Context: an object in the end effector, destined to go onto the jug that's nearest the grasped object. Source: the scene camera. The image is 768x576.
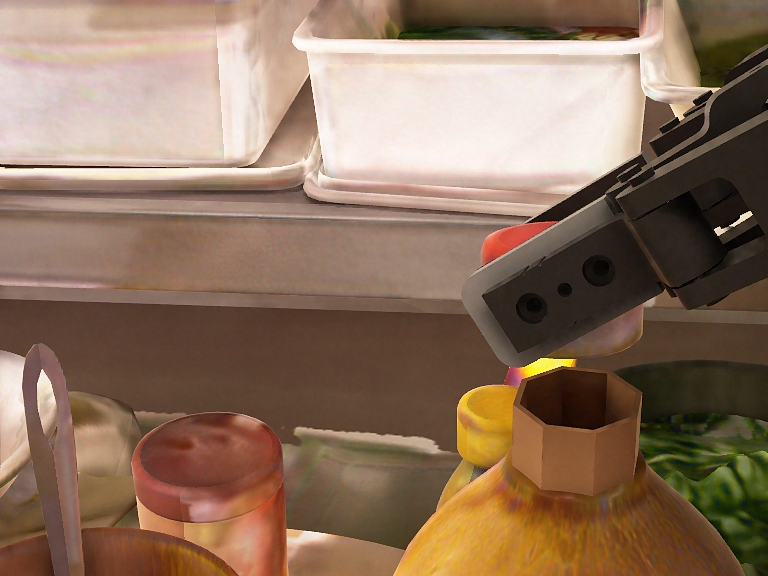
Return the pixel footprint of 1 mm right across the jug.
4.4

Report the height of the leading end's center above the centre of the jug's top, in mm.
18 mm

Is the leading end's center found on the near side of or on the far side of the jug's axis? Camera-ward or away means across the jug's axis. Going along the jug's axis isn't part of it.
Near side

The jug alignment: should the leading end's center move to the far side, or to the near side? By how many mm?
Far side, 3 mm

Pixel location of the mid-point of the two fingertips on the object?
(533, 284)

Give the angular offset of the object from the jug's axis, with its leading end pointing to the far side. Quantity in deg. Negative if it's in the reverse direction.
-10

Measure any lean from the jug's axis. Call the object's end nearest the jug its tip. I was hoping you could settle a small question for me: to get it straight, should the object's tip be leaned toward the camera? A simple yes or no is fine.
No

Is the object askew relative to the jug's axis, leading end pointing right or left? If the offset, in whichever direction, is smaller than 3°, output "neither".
neither

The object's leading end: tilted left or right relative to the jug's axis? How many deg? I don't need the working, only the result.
Right, 1°

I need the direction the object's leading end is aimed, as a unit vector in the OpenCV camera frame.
[0.02, 0.96, 0.29]

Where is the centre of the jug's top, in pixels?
(578, 397)

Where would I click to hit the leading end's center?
(560, 333)

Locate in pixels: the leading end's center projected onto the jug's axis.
(580, 327)

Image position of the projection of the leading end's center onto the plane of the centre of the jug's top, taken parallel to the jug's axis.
(558, 403)

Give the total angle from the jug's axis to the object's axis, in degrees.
10°
